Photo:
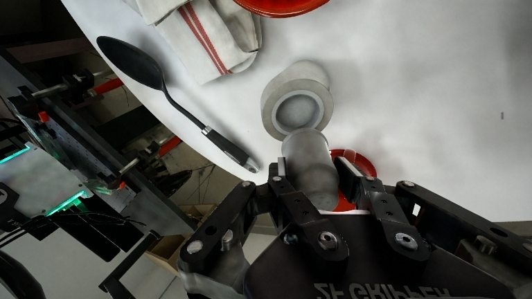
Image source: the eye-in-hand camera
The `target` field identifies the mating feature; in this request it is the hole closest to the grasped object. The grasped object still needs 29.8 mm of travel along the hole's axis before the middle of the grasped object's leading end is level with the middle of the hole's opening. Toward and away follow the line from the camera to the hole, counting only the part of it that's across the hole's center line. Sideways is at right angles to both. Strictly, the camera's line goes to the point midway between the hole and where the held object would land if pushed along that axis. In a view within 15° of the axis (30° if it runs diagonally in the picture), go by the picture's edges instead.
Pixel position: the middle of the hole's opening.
(297, 115)

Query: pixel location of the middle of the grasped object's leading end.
(304, 147)

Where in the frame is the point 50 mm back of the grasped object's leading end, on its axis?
(312, 182)

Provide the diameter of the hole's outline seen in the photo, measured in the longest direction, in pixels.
45 px

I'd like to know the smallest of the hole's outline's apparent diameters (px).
37 px

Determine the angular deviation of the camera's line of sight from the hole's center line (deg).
33°

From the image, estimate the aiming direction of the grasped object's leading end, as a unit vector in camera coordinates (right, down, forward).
[0.04, -0.55, 0.83]

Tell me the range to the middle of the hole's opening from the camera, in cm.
20.2 cm

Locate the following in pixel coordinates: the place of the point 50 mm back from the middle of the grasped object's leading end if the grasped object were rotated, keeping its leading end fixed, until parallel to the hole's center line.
(319, 188)

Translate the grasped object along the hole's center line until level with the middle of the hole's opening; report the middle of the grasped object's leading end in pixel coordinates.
(297, 130)

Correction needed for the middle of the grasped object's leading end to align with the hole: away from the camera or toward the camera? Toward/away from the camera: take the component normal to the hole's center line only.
Toward

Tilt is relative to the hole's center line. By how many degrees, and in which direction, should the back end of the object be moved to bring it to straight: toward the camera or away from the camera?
10°, away from the camera

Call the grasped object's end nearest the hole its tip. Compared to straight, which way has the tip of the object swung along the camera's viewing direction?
Away from the camera

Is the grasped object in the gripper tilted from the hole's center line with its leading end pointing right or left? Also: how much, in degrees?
Right, 3°

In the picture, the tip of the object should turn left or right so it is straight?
left
